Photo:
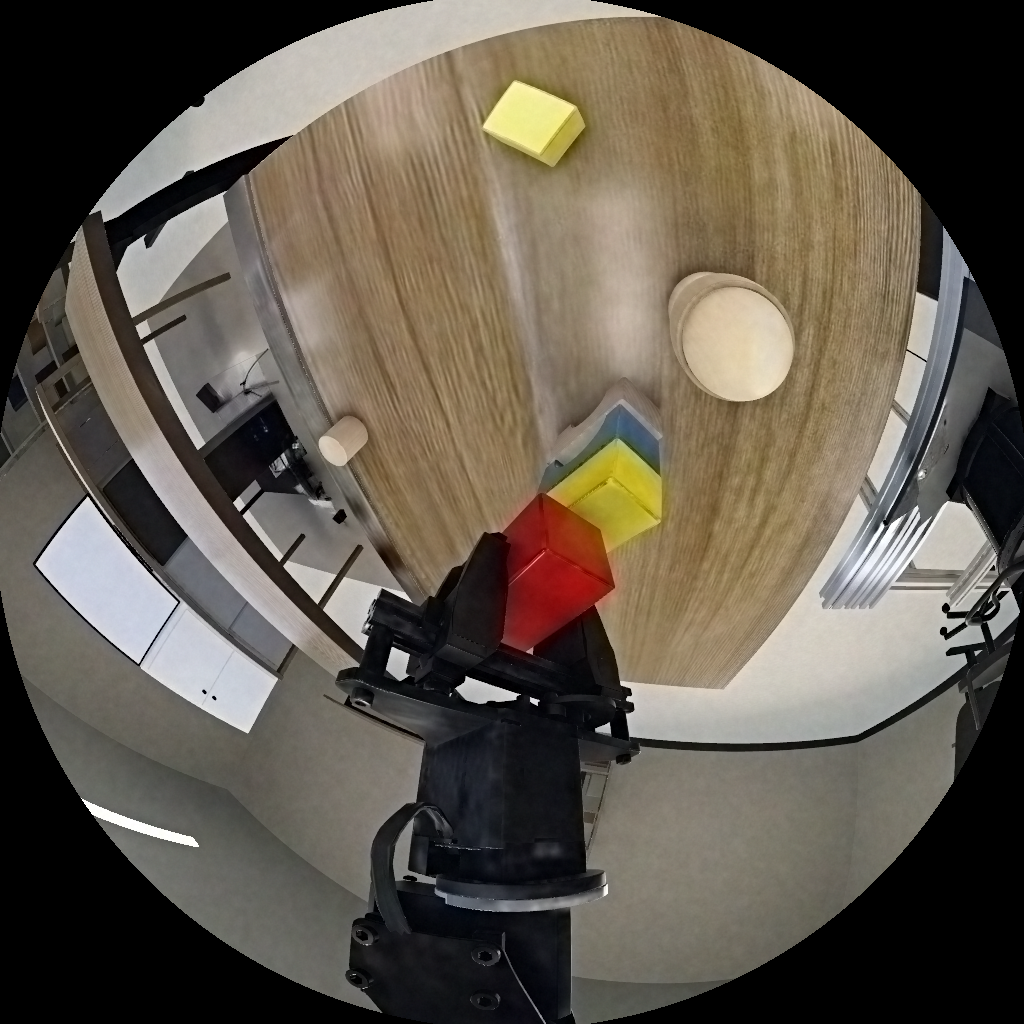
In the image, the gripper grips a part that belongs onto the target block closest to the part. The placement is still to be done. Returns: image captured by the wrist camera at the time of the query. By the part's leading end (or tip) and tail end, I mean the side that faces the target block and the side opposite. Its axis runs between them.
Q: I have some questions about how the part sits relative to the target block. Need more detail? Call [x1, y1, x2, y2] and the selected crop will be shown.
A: [410, 350, 800, 740]
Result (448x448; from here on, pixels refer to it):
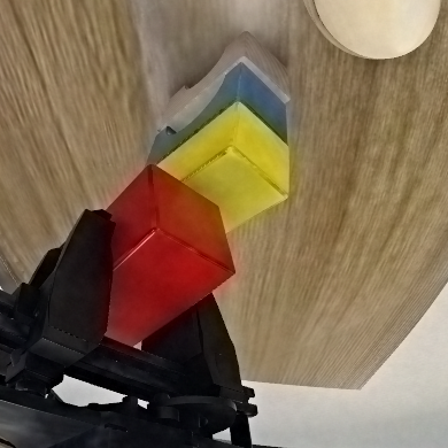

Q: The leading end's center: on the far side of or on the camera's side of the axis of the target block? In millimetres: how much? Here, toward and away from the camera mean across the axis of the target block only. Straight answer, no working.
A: far side, 8 mm

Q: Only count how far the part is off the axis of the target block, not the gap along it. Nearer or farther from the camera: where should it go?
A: nearer

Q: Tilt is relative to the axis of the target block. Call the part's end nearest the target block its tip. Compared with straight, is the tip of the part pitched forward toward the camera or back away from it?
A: The tip is pitched back away from the camera.

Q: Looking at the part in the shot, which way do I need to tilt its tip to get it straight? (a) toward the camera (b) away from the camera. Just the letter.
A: a

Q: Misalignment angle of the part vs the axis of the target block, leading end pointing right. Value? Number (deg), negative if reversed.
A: -15

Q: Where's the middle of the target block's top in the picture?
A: (199, 212)

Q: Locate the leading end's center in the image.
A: (130, 239)

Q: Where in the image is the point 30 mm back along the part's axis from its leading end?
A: (130, 306)

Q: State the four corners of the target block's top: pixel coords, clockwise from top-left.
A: (121, 223), (231, 144), (291, 199), (176, 261)

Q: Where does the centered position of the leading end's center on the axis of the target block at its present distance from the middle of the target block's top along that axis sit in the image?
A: (193, 242)

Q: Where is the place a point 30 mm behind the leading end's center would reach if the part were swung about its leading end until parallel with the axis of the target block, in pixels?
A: (104, 310)
